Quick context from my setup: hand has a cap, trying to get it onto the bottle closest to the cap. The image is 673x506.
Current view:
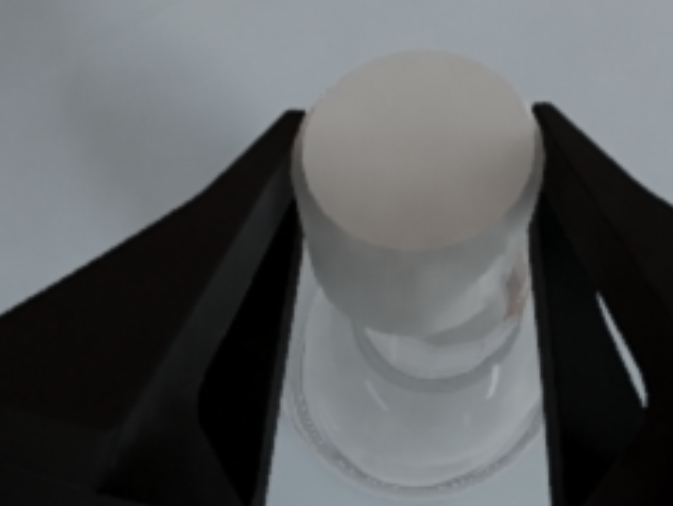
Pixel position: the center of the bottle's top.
(446, 269)
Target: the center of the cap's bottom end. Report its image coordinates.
(414, 233)
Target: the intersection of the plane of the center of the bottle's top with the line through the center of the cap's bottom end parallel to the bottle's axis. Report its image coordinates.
(413, 252)
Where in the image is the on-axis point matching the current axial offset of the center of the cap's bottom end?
(450, 252)
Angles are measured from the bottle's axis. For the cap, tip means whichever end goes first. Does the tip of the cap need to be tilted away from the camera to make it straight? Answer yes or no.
yes
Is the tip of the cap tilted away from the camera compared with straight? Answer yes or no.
no
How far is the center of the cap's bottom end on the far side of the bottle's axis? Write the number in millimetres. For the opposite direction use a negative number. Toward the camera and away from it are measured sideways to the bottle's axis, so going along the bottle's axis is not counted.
3
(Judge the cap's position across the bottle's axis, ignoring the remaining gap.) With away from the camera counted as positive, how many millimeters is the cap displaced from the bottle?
3 mm
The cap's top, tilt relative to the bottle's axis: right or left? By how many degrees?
1° left
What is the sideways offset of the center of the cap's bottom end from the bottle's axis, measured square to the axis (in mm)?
7
